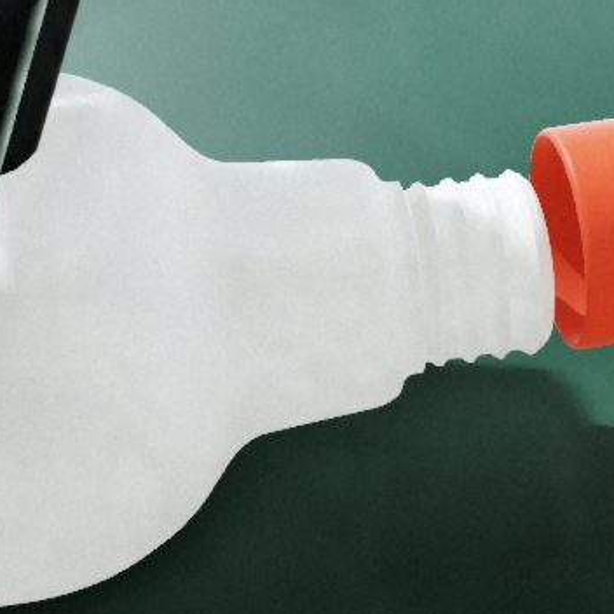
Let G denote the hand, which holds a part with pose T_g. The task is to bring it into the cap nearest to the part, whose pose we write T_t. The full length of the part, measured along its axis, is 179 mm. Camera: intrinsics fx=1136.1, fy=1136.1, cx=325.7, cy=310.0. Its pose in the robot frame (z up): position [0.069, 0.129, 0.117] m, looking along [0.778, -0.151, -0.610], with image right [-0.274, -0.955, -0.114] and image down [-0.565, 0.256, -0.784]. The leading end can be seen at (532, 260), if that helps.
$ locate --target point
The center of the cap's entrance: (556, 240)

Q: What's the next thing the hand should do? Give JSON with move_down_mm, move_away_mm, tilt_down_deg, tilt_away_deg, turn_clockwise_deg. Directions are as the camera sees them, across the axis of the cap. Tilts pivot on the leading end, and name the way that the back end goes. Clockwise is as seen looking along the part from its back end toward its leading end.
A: {"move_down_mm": -2.2, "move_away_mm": -1.1, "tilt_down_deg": 1, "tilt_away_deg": 1, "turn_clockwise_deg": 0}

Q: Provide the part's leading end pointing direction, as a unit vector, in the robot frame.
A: [-0.17, -0.98, -0.03]

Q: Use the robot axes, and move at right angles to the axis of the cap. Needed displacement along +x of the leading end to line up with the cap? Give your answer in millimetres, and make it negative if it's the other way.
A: +0.4

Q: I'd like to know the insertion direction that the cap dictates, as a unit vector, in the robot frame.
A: [-0.17, -0.99, 0.00]
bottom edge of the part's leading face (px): (544, 350)
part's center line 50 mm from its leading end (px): (153, 310)
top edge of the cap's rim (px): (540, 138)
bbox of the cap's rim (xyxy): [530, 138, 585, 341]
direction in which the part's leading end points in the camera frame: [0.99, -0.13, 0.03]
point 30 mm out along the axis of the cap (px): (328, 275)
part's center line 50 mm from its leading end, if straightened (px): (155, 319)
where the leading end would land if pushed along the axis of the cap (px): (556, 257)
